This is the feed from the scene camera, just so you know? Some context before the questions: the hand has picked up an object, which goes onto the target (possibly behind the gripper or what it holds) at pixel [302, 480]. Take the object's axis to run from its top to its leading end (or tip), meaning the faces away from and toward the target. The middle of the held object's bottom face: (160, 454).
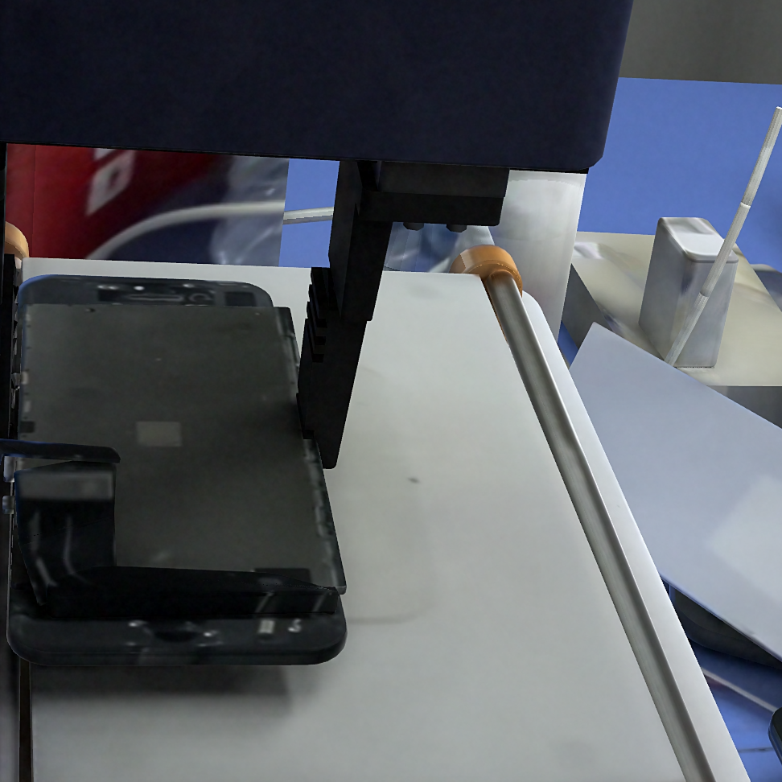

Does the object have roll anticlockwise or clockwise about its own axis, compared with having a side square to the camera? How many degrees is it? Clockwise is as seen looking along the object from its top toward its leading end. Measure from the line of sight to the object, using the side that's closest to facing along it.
5 degrees anticlockwise
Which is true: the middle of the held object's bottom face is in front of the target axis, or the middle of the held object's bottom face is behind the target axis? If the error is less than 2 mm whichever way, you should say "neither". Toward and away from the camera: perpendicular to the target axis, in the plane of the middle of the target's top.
in front
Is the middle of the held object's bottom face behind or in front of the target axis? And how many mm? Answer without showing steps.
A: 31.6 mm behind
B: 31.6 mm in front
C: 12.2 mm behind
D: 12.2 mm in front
D
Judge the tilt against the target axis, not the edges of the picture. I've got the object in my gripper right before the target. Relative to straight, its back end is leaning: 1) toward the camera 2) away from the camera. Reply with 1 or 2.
1
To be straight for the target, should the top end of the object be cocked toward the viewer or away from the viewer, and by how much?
Away from the viewer, 2°
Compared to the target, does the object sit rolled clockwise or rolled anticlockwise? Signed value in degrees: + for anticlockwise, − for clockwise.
-1
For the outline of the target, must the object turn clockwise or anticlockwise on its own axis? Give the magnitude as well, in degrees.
1 degree anticlockwise
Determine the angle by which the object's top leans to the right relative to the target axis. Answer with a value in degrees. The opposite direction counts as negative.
0
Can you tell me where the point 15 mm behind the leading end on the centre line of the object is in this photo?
(165, 390)
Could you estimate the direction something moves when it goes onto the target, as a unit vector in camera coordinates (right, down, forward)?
[-0.12, 0.86, 0.49]
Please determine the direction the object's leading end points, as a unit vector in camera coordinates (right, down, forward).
[-0.12, 0.85, 0.52]
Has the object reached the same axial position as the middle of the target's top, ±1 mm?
no
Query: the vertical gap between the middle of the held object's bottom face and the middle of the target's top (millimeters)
11.1
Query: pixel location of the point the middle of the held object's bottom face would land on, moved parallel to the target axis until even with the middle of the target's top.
(157, 501)
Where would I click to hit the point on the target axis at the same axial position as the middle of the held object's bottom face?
(307, 435)
